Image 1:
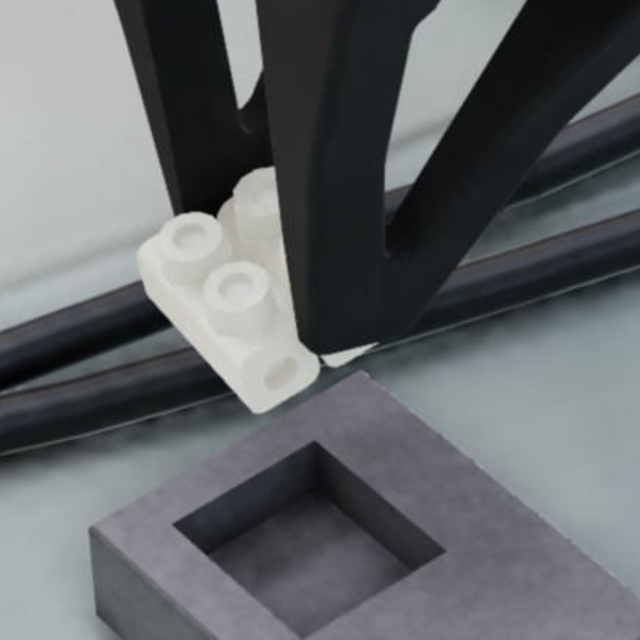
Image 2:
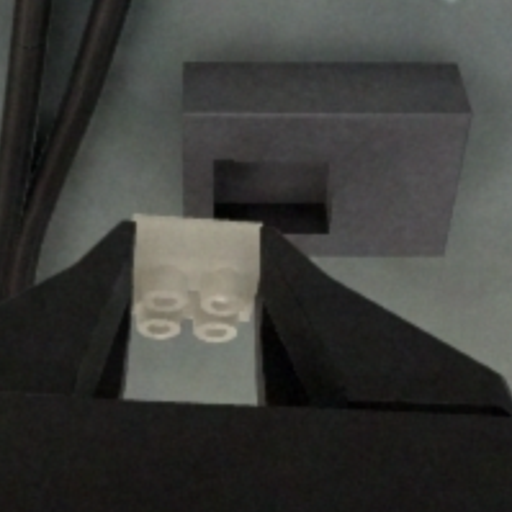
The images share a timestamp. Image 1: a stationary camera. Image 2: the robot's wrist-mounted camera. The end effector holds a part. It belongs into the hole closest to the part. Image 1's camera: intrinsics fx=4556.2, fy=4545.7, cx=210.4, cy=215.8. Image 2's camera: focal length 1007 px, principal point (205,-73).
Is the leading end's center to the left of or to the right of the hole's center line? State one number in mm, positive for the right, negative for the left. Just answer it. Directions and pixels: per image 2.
-16.4
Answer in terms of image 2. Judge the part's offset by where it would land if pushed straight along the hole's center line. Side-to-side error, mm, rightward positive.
-16.4 mm
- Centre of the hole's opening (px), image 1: (308,537)
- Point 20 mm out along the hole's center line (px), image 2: (279,278)
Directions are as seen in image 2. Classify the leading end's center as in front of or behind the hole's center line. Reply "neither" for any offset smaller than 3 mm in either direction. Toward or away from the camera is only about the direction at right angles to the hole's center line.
In front
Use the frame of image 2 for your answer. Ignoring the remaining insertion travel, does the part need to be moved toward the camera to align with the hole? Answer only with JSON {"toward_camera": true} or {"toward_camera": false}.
{"toward_camera": false}
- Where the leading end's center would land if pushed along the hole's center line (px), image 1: (278,430)
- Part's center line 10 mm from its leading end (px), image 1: (258,263)
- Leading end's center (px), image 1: (273,318)
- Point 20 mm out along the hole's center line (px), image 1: (303,417)
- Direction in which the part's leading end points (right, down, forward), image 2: [0.01, -0.69, 0.73]
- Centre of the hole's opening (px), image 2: (273,198)
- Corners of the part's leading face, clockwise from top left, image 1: (151,305), (291,221), (396,331), (254,419)
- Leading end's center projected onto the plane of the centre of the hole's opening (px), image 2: (193,168)
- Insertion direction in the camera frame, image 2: [0.00, -0.55, 0.84]
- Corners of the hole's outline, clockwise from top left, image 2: (214,160), (337,161), (329,234), (213,233)
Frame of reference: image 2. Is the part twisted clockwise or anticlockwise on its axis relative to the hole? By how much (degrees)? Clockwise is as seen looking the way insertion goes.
Clockwise, 7°
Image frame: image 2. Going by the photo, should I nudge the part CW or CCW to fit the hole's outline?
Nudge it 7° CCW.
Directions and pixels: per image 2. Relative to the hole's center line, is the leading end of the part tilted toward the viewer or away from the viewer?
Toward
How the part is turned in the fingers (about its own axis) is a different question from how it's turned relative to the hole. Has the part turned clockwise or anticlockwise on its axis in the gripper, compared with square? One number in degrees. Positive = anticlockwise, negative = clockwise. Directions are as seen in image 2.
-4
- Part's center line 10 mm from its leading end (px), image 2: (191,293)
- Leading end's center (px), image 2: (192,243)
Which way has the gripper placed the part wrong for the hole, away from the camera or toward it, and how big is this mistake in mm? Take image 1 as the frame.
Away from the camera, 18.7 mm.
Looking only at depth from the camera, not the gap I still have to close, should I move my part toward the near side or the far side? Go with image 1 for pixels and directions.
Toward the near side.
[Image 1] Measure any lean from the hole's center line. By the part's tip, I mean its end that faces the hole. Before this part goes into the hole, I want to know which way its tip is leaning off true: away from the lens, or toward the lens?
Away from the lens
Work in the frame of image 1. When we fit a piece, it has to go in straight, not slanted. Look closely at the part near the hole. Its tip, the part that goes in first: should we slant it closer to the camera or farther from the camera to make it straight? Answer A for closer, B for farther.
A
